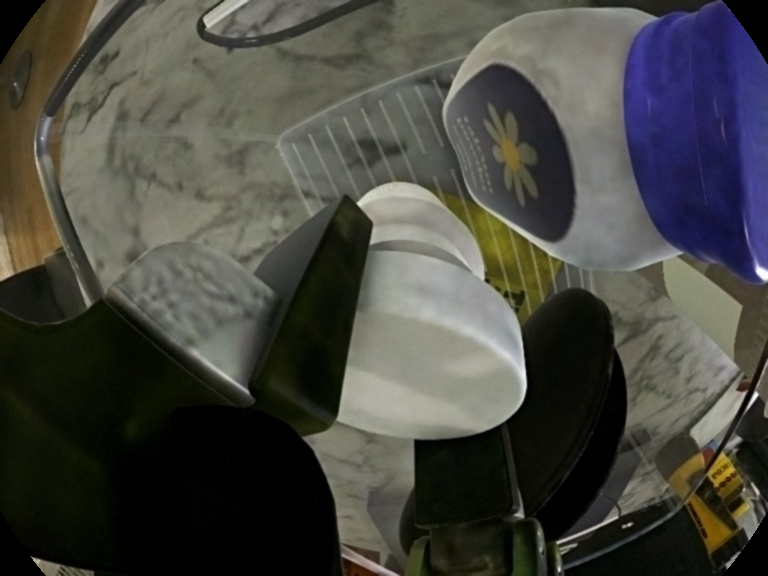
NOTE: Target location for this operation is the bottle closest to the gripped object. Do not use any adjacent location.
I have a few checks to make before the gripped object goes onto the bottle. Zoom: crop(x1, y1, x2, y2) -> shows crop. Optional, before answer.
crop(150, 110, 550, 510)
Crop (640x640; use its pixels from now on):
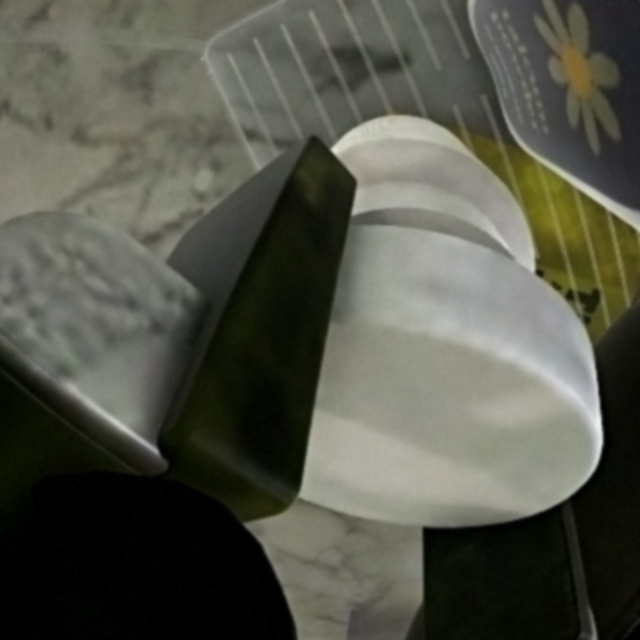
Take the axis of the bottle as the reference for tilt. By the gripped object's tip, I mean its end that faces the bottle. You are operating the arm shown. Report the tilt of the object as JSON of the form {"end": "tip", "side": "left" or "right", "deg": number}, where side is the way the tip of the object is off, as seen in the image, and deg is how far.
{"end": "tip", "side": "right", "deg": 9.6}
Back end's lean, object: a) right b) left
b
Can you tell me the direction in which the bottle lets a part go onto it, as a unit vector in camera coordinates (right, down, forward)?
[0.05, -0.40, 0.91]
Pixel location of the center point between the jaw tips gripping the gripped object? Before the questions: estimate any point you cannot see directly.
[398, 334]
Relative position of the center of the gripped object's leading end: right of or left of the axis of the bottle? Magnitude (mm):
left, 0.2 mm
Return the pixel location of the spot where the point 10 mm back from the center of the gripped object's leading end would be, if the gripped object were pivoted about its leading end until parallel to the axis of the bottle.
[400, 430]
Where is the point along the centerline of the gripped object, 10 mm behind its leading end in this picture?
[385, 448]
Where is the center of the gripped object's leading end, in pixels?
[400, 377]
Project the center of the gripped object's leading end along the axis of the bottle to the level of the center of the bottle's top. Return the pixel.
[400, 333]
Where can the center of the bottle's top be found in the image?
[402, 345]
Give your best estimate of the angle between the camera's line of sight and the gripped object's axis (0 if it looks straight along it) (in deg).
55.3°
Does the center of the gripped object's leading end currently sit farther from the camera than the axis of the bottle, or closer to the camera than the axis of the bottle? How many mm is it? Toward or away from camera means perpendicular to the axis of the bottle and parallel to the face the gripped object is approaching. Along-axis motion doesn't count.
closer, 1.9 mm
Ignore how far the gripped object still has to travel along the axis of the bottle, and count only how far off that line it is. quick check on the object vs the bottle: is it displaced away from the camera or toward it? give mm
toward the camera, 1.9 mm
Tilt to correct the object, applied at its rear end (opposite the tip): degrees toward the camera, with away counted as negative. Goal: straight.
20.1°
